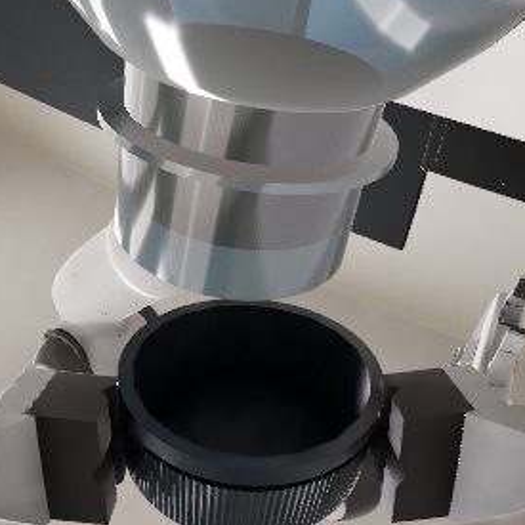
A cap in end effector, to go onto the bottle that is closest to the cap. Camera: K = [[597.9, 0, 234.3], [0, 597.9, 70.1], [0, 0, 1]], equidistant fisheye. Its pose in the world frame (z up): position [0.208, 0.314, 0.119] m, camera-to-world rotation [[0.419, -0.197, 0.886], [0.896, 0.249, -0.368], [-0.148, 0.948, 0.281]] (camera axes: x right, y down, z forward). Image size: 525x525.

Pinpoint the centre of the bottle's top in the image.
[230, 228]

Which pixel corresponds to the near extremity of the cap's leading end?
[235, 467]

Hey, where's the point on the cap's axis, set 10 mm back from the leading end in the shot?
[247, 415]

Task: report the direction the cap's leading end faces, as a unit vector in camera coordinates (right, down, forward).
[0.07, -0.97, -0.21]

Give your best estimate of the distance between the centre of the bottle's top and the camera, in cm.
8.5 cm

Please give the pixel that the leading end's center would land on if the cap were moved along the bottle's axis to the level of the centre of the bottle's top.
[276, 266]

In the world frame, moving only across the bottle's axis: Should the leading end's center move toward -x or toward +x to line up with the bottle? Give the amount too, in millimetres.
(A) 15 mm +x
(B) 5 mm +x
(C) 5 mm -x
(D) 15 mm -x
B

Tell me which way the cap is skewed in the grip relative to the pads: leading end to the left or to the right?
right

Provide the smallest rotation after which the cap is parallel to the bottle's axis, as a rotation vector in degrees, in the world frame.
[6, 2, 0]

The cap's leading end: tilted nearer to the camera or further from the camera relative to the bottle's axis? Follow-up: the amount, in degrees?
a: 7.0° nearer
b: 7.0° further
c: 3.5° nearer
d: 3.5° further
d

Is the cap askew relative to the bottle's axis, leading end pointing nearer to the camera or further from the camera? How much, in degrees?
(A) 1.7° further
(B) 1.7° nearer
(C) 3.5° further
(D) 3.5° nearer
C

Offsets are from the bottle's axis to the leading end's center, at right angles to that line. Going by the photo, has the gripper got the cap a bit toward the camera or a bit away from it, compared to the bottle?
A bit toward the camera, 7 mm.

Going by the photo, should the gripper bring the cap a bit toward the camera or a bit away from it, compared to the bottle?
A bit away from the camera, 7 mm.

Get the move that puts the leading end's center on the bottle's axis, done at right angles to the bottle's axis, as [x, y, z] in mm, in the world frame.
[4.9, -9.0, 0.0]

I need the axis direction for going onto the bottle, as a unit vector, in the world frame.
[0.00, 0.00, -1.00]

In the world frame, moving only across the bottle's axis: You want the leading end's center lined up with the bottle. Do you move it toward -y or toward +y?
-y

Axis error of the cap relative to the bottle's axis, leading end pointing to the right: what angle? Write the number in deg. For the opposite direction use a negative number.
-5.2

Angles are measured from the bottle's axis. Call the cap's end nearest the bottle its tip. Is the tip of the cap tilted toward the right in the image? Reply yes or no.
no
